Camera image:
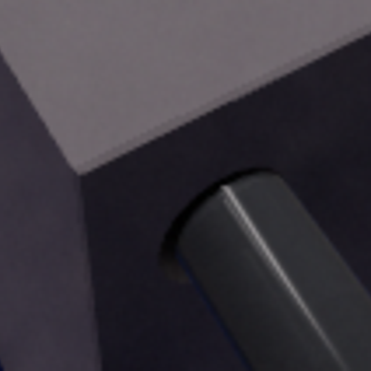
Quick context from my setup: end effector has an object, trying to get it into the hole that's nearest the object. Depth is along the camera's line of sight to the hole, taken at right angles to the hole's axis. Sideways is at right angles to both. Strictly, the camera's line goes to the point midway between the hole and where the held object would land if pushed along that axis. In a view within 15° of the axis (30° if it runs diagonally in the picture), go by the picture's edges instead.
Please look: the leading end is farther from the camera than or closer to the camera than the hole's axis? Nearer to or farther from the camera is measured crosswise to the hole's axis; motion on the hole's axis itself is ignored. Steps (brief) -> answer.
Leading end at (232, 222), hole at (224, 225)
Gap along the axis ≈ 1.6 mm
Pushed straight in, it lands at (221, 206)
Its miss has a component of 16.5 px closer to the camera
Scale that way ≈ 6.76 px/mm
Offset = 16.5 / 6.76 = 2.4 mm
=> closer
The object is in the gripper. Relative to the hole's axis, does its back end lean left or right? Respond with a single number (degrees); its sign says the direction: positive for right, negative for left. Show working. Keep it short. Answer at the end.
Leading end at (232, 222)
10 mm back along its center line: (307, 330)
If it were straight, that would be at (308, 328)
The difference has a component of 2.2 px left
At about 14.58 px/mm, that's 2.2 / 14.58 = 0.2 mm
Its back end leans asin(0.2 / 10) = 1° that way, so its leading end points right
=> -1
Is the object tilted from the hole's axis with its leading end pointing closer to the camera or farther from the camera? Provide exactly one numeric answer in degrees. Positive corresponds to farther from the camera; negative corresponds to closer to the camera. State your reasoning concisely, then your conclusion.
If it were straight, the object would be seen about 61° from end-on
It's seen about 62° from end-on
Its back end leans 62 - 61 = 1° farther from the camera, so its leading end points closer to the camera
=> -1
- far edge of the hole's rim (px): (246, 256)
